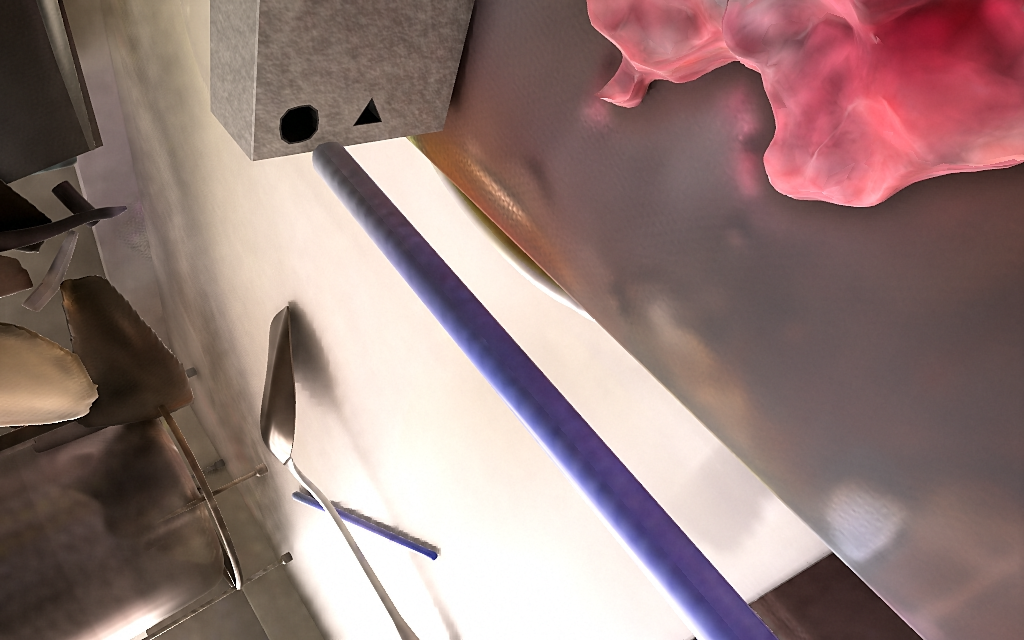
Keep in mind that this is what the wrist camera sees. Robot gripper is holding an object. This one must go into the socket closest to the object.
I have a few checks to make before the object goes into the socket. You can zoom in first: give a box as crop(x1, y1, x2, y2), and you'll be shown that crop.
crop(240, 80, 420, 260)
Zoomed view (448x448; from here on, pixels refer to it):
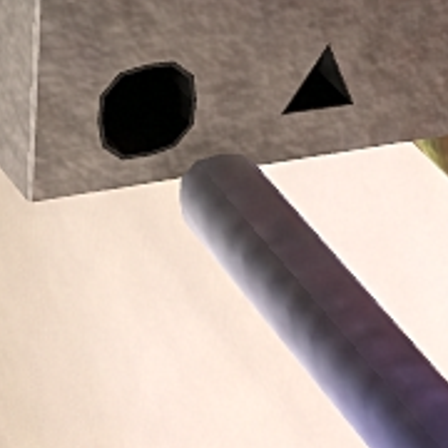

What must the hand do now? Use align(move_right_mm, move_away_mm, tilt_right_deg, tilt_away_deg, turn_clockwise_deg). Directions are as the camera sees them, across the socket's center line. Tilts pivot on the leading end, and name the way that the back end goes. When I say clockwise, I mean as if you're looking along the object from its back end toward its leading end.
align(0.1, -1.7, 1, 10, 0)
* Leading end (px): (213, 185)
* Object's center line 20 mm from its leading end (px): (315, 305)
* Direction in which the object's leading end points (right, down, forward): [-0.55, -0.60, 0.59]
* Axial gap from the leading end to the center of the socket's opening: 9.6 mm
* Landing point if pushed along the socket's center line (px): (157, 123)
